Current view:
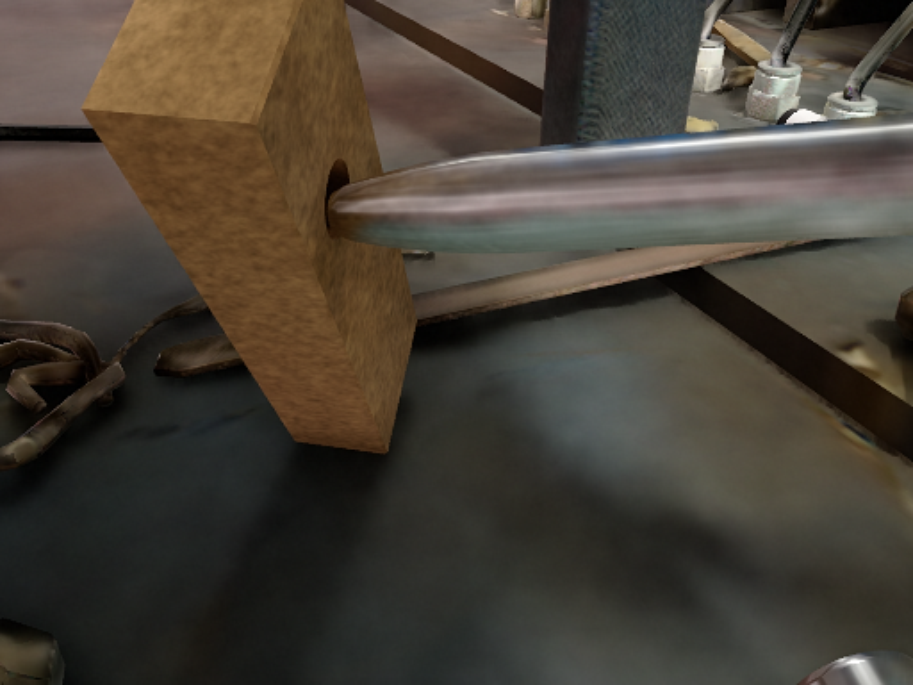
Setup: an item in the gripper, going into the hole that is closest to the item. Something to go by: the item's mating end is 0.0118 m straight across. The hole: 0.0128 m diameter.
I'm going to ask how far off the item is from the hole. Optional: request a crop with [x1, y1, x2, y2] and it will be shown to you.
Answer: [220, 70, 580, 430]
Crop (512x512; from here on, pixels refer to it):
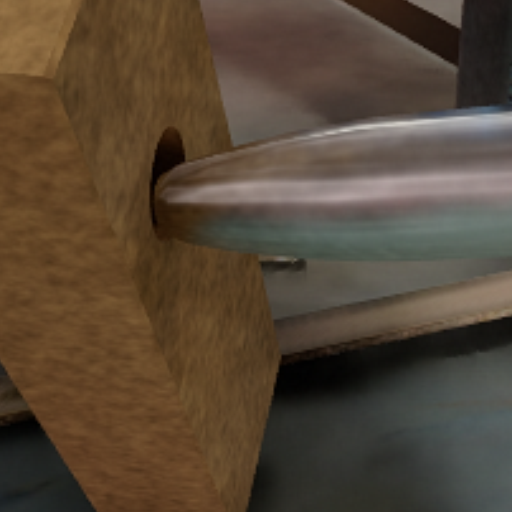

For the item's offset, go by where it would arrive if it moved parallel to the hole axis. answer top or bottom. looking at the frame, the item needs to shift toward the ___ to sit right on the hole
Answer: top

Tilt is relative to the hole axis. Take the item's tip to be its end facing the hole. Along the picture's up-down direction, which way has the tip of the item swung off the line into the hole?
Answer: Downward

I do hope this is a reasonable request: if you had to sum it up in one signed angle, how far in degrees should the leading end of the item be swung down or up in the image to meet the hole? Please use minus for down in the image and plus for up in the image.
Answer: +8°

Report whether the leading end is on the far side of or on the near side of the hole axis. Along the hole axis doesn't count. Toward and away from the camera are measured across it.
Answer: near side

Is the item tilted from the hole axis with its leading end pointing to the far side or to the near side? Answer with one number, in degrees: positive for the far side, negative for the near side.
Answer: 12

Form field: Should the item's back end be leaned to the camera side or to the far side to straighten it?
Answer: The back end should be leaned 12° to the far side.

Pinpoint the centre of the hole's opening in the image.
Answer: (168, 185)

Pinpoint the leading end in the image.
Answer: (163, 204)

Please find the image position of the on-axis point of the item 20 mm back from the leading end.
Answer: (335, 194)

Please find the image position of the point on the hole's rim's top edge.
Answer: (173, 126)

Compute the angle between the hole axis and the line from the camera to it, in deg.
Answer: 73°

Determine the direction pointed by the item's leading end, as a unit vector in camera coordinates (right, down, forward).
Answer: [-0.93, 0.00, 0.37]

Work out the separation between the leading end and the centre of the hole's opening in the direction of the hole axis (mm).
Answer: 0.6 mm
